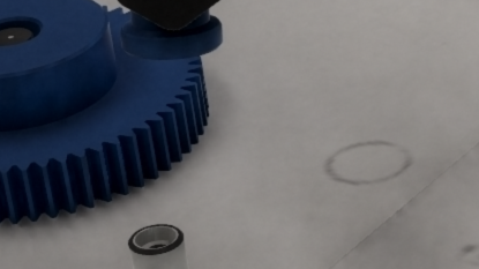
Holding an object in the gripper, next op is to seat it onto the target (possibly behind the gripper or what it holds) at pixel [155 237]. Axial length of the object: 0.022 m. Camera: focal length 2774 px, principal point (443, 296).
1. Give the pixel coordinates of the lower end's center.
(172, 46)
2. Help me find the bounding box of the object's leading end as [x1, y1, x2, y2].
[122, 32, 222, 61]
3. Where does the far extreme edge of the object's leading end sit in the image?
(168, 33)
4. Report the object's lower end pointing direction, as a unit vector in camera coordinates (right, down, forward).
[0.03, 0.93, 0.36]
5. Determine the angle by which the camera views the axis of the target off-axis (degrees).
61°
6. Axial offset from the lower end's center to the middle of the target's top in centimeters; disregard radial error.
2.92 cm
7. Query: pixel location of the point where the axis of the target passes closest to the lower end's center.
(124, 63)
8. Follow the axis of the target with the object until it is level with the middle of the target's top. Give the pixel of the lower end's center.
(202, 219)
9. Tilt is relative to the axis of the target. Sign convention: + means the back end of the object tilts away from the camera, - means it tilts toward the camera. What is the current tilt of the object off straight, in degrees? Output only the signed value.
+10
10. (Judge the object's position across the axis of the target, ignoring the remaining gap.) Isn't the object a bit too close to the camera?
No
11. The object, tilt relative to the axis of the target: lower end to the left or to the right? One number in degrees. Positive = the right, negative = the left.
-6
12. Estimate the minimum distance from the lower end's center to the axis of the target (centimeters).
0.79 cm
